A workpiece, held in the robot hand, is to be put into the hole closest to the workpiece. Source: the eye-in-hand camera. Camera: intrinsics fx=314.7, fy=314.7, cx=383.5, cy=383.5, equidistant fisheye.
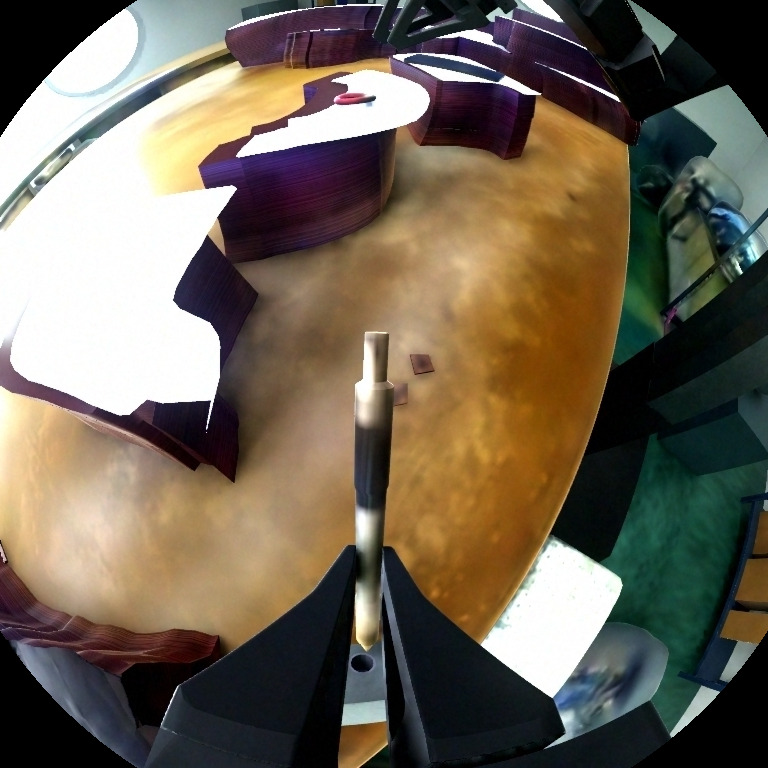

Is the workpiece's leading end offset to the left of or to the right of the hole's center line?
right
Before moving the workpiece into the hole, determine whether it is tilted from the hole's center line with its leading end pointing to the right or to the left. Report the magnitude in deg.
left, 1°
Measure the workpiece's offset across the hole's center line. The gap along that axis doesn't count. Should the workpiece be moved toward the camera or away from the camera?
toward the camera
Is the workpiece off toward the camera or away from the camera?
away from the camera
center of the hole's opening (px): (362, 663)
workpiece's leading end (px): (366, 650)
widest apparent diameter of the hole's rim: 23 px
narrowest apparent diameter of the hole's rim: 18 px
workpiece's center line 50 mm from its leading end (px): (368, 588)
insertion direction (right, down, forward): [-0.03, 0.97, 0.22]
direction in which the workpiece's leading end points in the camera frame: [-0.04, 0.97, 0.22]
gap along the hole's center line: 3 mm
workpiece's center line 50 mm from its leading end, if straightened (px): (366, 588)
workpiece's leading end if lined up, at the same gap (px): (362, 661)
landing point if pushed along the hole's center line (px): (366, 652)
